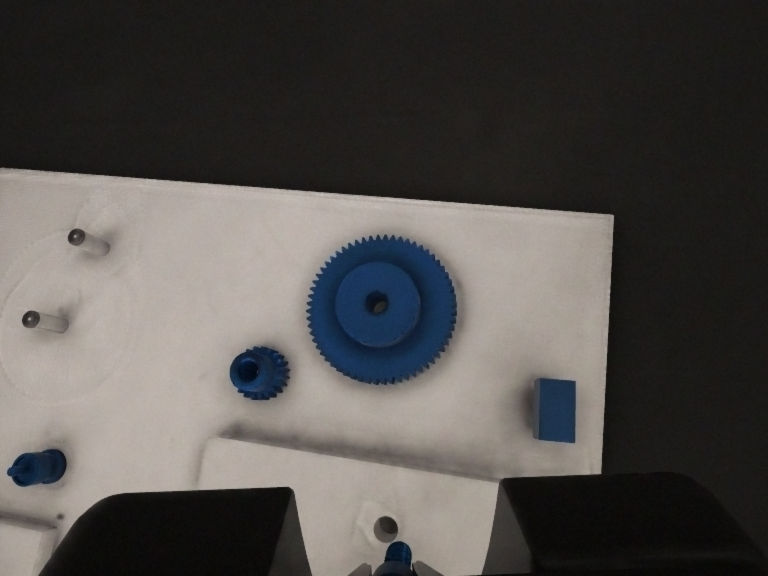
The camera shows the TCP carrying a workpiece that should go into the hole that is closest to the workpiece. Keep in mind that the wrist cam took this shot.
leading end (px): [399, 553]
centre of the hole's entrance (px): [385, 529]
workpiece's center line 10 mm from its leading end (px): [396, 567]
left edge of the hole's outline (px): [373, 529]
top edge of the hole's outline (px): [385, 516]
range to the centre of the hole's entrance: 20.9 cm
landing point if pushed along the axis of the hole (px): [406, 536]
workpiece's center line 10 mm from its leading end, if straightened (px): [395, 562]
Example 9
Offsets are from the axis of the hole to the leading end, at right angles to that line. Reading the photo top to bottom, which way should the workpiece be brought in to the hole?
Toward the top
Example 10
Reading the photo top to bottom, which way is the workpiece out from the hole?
Toward the bottom
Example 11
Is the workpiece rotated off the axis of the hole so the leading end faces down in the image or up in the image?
up
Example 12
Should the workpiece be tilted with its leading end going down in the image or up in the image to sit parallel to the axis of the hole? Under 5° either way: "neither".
down
